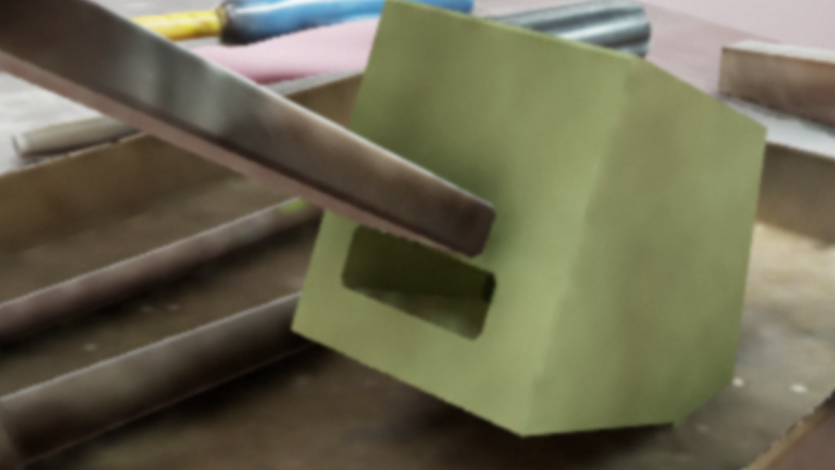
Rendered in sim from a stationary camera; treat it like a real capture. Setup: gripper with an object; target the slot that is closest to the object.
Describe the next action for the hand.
Tilt the object's tail end 11 degrees toward the bottom of the picture and 9 degrees to the near side, pivoting on its leading end. Roll it 3 degrees clockwise, as seen from its tail end. Shift the object 0.008 m toward the bottom of the picture and 0.002 m to the far side. Then guide it straight in.
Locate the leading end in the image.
x=431, y=218
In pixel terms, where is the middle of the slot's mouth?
x=415, y=280
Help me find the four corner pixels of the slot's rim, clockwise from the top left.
x=356, y=221, x=498, y=275, x=478, y=343, x=338, y=284
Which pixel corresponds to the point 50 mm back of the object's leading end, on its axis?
x=56, y=44
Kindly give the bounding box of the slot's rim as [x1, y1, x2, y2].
[338, 221, 498, 343]
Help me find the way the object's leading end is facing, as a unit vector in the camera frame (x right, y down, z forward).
[0.56, 0.27, 0.78]
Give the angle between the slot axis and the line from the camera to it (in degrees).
39 degrees
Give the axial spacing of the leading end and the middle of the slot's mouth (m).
0.002 m
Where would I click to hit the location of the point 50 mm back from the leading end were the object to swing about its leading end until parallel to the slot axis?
x=80, y=148
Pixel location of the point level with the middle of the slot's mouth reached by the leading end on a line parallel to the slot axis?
x=438, y=219
